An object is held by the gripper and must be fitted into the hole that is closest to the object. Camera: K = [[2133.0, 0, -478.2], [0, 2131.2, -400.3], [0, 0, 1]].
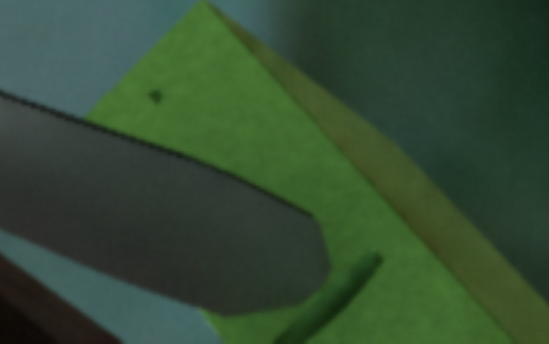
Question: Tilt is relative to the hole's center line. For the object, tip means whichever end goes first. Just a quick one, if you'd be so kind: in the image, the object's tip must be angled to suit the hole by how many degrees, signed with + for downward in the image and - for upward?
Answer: +5°

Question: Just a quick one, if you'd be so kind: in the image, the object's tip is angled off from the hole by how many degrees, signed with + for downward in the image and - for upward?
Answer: -5°

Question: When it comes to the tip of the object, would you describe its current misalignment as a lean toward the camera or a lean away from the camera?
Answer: Away

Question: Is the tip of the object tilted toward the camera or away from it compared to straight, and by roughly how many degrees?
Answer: Away from the camera, 8°

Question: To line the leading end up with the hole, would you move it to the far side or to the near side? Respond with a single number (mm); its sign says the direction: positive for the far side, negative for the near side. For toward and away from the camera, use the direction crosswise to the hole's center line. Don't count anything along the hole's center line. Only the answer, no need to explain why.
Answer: 6.7

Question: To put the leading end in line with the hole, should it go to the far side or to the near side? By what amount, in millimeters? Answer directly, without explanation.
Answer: Far side, 6.7 mm

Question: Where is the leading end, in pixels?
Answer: (311, 286)

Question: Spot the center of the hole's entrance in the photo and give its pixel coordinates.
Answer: (329, 304)

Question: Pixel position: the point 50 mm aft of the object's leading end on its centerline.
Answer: (50, 170)

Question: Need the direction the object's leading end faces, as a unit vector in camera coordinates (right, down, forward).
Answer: [0.70, 0.40, 0.59]

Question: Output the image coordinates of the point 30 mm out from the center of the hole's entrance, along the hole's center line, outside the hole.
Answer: (176, 201)

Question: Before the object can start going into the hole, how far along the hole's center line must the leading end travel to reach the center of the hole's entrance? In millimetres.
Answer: 13.5 mm

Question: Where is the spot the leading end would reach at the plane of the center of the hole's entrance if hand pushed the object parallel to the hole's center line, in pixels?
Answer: (378, 331)
